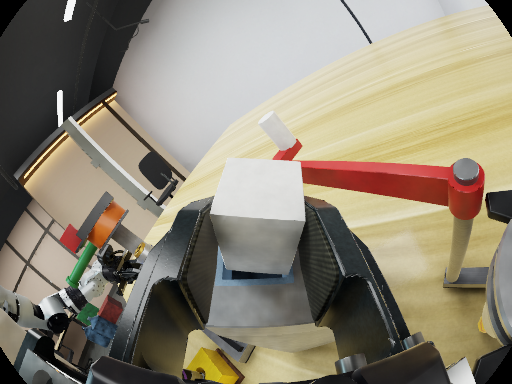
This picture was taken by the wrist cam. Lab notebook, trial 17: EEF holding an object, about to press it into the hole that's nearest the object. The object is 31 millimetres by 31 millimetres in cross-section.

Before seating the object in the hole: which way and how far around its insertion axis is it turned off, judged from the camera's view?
clockwise 6.9°
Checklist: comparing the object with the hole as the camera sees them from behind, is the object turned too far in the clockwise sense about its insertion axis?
Yes
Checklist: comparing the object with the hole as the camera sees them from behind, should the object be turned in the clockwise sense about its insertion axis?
No
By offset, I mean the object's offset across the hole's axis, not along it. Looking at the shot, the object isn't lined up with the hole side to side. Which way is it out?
Right
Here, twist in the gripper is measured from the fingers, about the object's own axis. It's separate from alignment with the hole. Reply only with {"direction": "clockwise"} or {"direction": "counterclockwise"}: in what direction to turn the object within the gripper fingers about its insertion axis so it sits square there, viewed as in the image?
{"direction": "counterclockwise"}
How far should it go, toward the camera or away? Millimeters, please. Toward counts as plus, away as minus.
+1 mm
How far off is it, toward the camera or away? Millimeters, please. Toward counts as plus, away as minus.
-1 mm
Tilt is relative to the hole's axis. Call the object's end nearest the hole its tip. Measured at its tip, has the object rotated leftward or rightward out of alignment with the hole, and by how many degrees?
Leftward, 2.9°
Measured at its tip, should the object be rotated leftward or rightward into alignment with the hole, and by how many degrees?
Rightward, 2.9°
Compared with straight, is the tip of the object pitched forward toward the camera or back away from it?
The tip is pitched back away from the camera.
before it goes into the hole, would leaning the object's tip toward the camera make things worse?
no
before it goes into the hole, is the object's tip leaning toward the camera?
no
